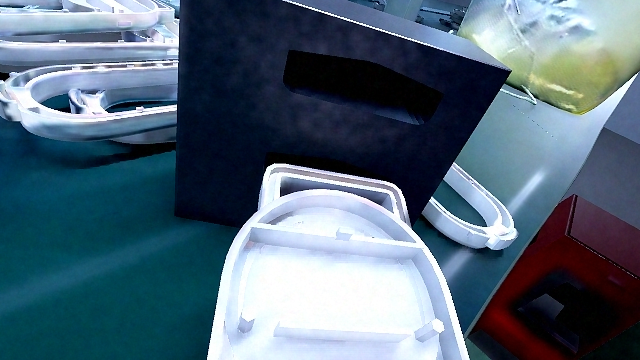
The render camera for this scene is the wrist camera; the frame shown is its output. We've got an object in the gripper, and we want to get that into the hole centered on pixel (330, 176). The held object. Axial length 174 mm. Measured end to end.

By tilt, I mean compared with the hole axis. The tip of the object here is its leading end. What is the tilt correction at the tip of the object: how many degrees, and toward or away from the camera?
12° away from the camera

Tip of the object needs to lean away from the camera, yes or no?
Yes

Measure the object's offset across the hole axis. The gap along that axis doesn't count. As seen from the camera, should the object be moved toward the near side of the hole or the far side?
far

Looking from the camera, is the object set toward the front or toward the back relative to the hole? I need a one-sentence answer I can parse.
It is set toward the front.
